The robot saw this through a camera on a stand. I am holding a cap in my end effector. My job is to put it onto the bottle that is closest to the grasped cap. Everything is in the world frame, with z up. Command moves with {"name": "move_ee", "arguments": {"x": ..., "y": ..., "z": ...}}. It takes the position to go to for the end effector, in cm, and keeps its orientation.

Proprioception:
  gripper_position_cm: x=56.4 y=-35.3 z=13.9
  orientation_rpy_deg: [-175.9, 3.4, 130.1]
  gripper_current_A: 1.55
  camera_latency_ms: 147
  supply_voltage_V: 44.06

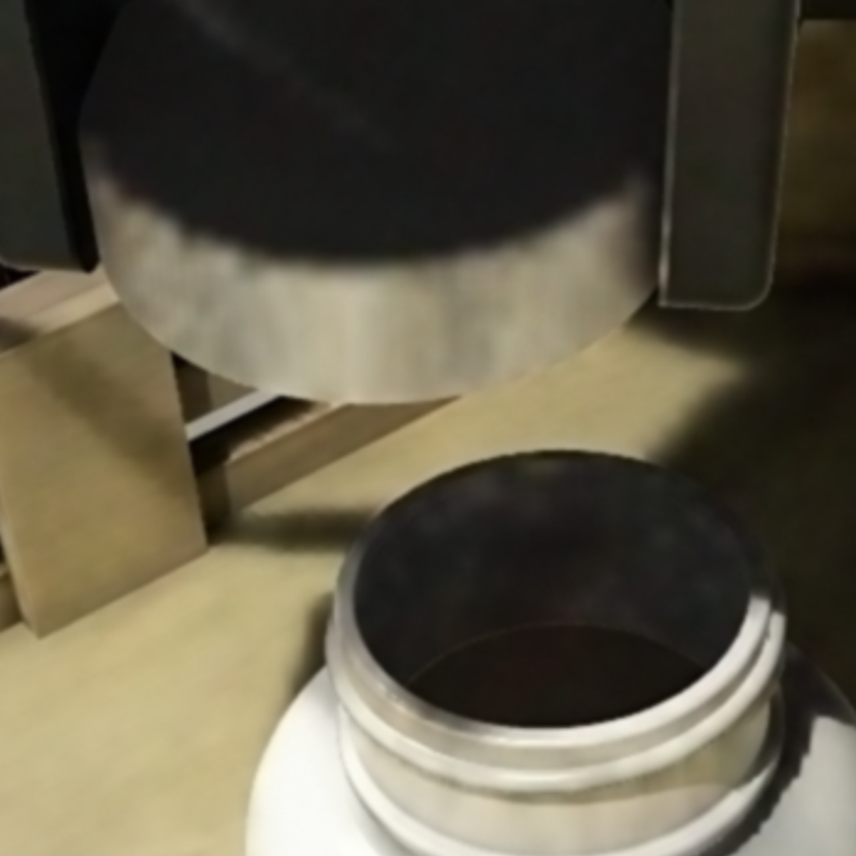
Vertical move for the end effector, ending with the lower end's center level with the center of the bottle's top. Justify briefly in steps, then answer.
Now at x=56.4 y=-35.3 z=13.9
Move by x=0.0 y=0.0 z=-3.8
x: 56.4 + 0.0 = 56.4
y: -35.3 + 0.0 = -35.3
z: 13.9 - 3.8 = 10.1
=> {"name": "move_ee", "arguments": {"x": 56.4, "y": -35.3, "z": 10.1}}
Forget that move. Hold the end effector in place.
{"name": "move_ee", "arguments": {"x": 56.4, "y": -35.3, "z": 13.9}}
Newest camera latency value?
147 ms
